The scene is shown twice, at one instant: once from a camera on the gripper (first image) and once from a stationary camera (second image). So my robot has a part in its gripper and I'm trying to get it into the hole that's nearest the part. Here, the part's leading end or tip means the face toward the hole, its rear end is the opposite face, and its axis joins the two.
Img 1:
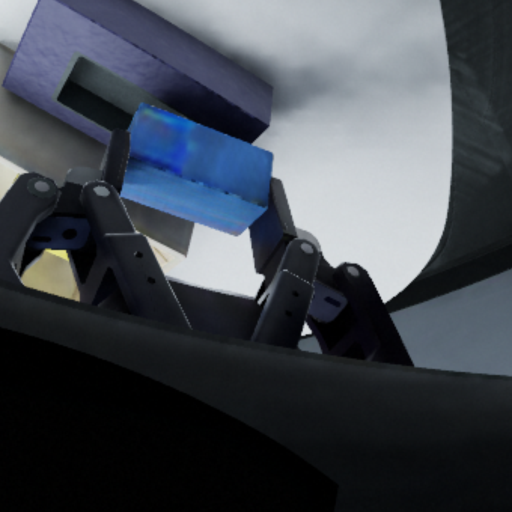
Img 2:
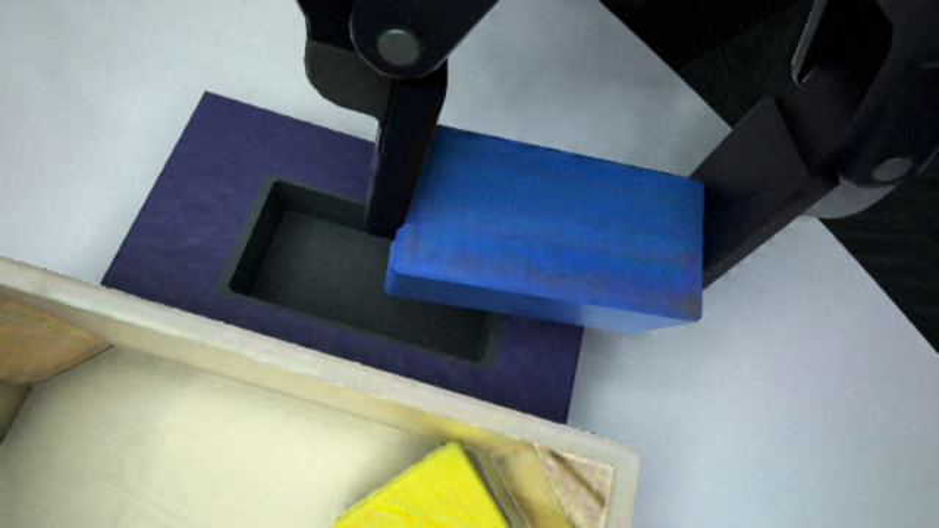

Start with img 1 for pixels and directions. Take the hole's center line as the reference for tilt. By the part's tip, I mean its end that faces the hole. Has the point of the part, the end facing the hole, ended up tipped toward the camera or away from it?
Toward the camera
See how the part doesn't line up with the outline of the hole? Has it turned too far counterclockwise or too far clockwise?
counterclockwise
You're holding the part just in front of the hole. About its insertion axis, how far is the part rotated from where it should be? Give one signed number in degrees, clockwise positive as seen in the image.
-8.6°
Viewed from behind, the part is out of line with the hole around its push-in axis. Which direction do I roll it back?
Clockwise
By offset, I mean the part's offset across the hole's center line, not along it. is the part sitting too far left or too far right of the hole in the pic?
too far right
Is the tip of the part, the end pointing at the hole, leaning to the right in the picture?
No
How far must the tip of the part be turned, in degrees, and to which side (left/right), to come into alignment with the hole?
2.8 degrees, right
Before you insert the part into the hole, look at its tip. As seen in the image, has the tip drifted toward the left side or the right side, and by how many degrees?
The left side, 2.8 degrees
